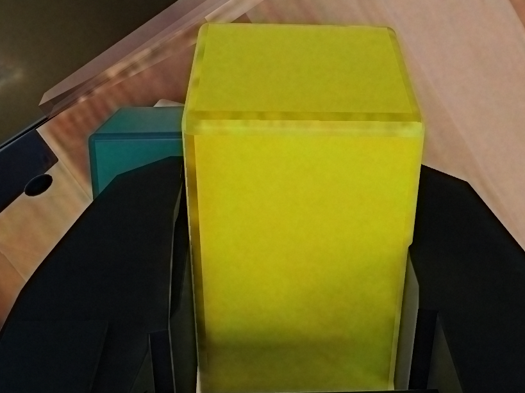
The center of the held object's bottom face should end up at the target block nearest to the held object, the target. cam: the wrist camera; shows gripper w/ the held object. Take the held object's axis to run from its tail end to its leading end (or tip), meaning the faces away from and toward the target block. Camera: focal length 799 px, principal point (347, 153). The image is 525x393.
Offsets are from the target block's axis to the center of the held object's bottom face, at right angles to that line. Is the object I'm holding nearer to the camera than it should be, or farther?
It's nearer than it should be.

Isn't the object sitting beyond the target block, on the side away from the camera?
No

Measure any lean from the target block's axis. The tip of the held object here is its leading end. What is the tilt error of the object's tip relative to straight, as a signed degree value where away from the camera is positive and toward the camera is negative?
-17°

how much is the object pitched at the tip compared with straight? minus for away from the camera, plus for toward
+17°

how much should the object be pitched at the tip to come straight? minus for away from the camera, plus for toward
-17°

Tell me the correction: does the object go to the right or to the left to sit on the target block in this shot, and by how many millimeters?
To the left, 21.8 millimeters

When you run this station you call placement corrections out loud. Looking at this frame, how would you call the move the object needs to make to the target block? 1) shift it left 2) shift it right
1

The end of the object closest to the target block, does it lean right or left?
It leans left.

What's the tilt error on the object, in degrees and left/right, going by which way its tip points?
5° left
